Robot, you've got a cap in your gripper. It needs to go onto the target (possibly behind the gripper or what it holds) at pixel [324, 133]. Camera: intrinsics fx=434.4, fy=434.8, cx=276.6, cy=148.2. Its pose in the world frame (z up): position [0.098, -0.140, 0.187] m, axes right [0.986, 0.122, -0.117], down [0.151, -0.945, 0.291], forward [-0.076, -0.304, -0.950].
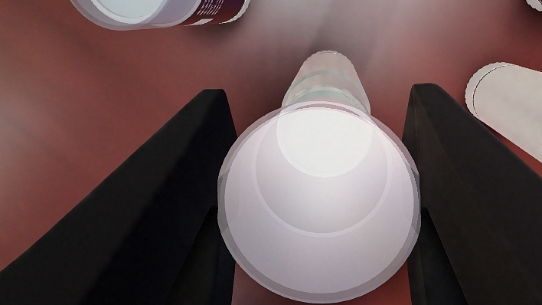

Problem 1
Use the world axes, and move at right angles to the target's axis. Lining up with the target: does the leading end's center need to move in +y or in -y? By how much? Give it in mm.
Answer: -y, 0.3 mm
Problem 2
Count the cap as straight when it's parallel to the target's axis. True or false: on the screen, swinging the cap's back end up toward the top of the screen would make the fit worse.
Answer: True
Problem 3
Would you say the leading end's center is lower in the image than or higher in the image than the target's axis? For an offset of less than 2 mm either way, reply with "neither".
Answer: neither
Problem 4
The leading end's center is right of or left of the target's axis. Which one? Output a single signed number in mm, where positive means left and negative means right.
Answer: 0.3
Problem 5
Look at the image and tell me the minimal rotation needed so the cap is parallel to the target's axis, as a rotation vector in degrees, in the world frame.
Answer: [9, 1, 0]
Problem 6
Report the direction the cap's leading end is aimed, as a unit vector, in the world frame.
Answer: [0.02, -0.16, -0.99]
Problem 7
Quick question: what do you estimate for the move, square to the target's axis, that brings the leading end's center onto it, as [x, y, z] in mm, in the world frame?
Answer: [0.3, -0.3, 0.0]
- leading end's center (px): x=320, y=169
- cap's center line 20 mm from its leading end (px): x=317, y=197
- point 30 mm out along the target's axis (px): x=321, y=179
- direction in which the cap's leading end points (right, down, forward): [0.12, -0.13, 0.98]
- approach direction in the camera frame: [0.12, -0.29, 0.95]
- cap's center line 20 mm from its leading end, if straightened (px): x=317, y=220
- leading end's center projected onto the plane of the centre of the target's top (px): x=323, y=131
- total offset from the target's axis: 0.4 mm
